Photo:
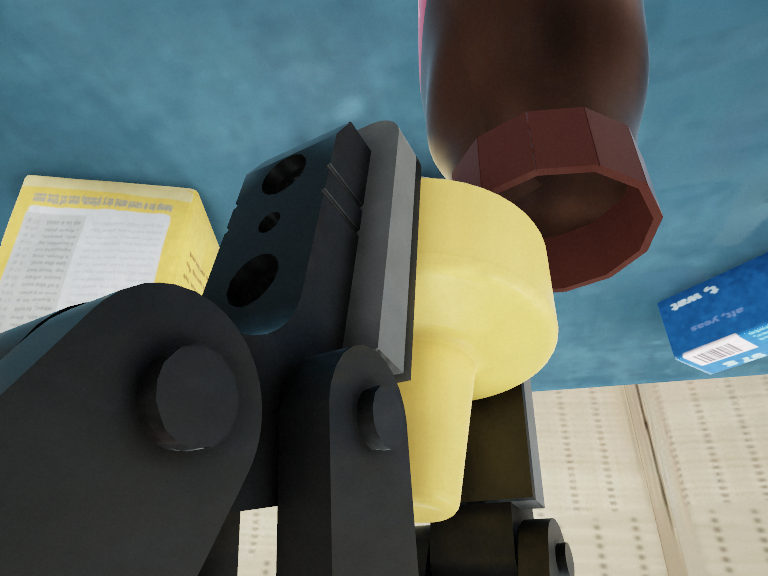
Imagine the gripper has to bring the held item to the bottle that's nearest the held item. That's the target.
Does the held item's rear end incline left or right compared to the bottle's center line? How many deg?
1 degree left

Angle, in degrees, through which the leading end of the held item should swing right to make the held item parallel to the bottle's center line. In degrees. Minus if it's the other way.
-1

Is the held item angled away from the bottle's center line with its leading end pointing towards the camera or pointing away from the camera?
Away

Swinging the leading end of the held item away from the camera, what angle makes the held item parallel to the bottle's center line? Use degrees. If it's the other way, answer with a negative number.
-3

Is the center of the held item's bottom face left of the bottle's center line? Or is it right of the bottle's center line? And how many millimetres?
23 mm left
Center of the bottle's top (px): x=553, y=239
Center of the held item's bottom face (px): x=422, y=268
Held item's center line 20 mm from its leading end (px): x=419, y=372
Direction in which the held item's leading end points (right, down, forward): [0.07, -0.79, 0.60]
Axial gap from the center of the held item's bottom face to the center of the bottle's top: 7 mm
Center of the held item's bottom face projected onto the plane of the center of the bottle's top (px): x=423, y=238
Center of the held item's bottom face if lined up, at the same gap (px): x=558, y=270
